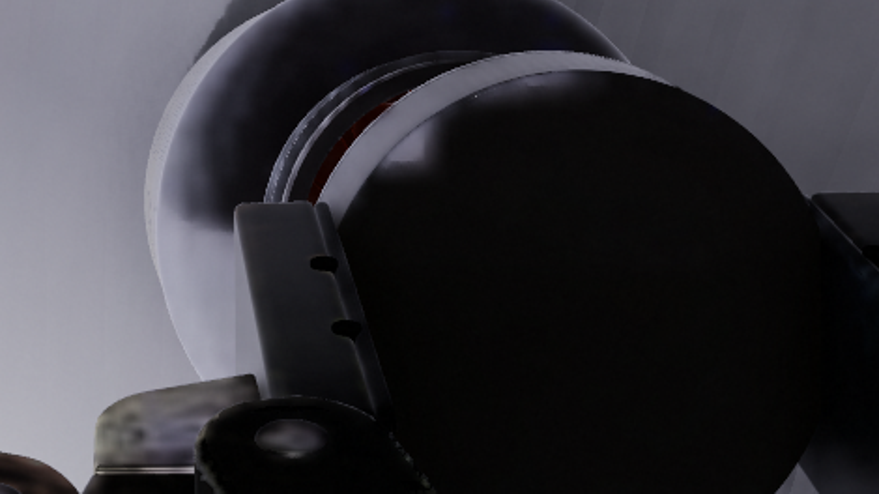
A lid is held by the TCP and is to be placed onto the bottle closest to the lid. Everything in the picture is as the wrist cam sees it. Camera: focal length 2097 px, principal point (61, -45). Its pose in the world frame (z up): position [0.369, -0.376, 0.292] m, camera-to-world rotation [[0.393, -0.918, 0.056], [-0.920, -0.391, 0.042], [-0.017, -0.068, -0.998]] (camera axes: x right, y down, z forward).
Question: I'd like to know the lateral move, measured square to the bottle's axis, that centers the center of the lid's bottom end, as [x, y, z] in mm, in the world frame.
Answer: [1.4, 2.2, 0.0]
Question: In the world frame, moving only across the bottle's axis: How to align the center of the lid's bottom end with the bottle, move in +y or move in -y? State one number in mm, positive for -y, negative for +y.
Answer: -2.2
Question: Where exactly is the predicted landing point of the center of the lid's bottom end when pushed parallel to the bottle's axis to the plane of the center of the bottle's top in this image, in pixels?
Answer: (485, 271)
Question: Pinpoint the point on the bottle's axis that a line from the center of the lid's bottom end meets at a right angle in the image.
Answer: (525, 271)
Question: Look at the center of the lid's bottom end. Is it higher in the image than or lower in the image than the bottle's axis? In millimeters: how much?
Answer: 2.1 mm lower
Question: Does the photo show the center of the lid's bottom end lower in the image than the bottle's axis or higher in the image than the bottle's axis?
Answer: Lower
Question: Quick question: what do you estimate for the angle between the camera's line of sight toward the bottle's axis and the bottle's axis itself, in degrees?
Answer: 11
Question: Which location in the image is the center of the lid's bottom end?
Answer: (544, 297)
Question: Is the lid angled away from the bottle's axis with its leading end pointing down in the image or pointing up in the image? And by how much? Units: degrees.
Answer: 7° up
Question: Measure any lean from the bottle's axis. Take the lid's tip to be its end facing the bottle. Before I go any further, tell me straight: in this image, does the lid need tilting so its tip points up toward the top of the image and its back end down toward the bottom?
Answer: No
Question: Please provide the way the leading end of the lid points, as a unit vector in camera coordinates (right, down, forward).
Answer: [0.00, -0.06, 1.00]
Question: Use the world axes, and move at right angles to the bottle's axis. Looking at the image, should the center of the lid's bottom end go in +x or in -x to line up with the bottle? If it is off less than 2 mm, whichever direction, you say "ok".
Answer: ok
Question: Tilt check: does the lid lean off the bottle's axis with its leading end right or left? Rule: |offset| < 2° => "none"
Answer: none
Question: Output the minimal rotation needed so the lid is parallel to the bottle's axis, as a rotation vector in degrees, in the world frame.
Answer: [-4, 6, 0]
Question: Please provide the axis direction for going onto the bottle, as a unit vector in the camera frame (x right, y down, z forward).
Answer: [0.02, 0.07, 1.00]
